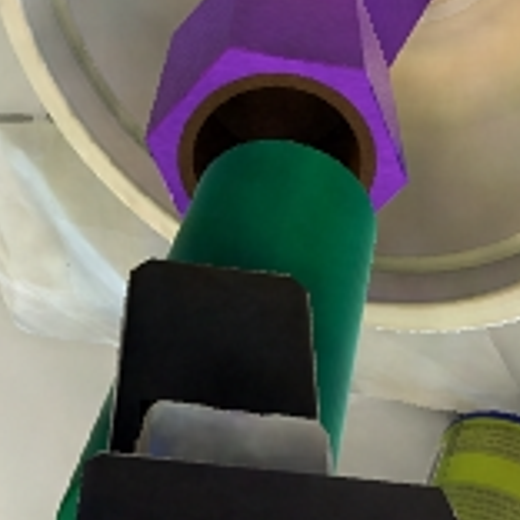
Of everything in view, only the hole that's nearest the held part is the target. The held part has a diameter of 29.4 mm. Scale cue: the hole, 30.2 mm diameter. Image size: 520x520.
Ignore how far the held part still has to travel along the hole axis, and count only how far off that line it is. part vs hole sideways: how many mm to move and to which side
1.7 mm, left

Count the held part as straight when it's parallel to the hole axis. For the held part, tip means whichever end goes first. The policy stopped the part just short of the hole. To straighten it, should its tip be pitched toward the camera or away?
Its tip should be pitched away from the camera.

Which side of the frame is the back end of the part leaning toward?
Left

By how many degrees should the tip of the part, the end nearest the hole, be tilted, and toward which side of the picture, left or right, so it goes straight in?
10.0° to the left

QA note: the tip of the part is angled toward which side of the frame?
Right

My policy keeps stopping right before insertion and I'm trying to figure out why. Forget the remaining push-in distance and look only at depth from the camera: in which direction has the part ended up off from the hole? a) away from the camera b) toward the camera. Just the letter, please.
b

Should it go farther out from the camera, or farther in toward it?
Farther out from the camera, 2.6 mm.
